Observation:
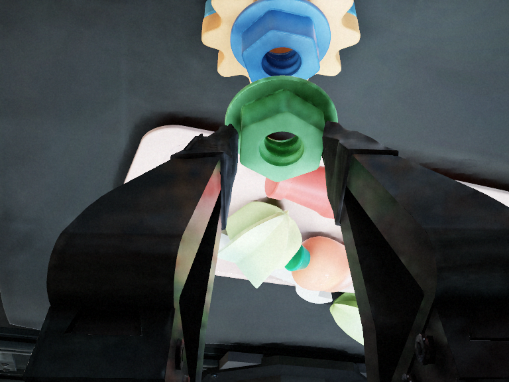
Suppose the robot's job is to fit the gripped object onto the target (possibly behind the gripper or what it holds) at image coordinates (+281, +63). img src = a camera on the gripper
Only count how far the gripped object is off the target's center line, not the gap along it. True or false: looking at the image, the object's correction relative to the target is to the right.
True

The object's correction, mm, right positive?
1 mm

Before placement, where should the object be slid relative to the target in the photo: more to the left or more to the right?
It should be slid more to the right.

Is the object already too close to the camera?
No

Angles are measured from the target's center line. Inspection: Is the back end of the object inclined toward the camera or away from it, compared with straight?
The back end is inclined 11° toward the camera.

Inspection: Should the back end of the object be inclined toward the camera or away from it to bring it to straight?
The back end should be inclined 11° away from the camera.
